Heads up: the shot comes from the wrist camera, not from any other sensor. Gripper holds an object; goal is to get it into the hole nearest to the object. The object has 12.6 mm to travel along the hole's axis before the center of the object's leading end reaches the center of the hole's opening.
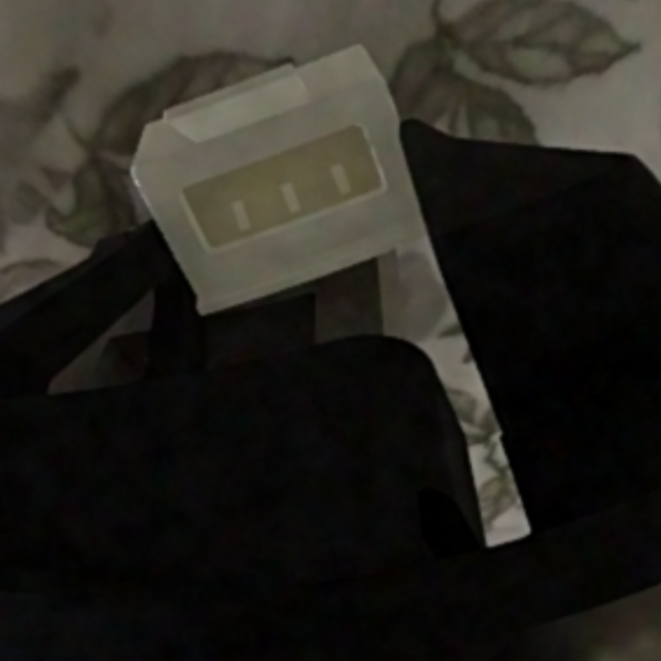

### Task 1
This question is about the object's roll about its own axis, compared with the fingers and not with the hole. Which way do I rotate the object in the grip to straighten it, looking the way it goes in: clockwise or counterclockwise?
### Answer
clockwise
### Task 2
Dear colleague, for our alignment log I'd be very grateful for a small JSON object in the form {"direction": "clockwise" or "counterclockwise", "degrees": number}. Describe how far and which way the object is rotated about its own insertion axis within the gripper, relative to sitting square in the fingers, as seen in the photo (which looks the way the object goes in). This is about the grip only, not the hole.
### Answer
{"direction": "counterclockwise", "degrees": 8}
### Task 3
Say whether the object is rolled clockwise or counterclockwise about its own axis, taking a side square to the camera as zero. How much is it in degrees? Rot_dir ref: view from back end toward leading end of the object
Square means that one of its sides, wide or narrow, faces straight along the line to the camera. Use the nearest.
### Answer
clockwise, 7 degrees
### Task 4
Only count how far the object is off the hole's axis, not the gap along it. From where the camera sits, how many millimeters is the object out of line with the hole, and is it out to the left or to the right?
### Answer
32.5 mm, to the right
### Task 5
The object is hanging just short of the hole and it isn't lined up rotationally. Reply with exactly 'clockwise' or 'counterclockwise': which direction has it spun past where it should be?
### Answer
counterclockwise
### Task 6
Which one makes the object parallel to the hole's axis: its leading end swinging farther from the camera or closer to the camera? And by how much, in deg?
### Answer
0 degrees
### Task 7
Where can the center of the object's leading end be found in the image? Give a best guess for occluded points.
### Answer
(312, 246)
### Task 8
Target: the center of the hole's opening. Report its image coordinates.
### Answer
(195, 360)
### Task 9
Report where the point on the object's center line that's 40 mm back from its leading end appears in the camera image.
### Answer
(237, 73)
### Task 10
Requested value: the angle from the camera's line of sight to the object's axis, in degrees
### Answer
59 degrees
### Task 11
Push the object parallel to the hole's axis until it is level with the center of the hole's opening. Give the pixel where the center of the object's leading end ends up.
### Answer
(333, 291)
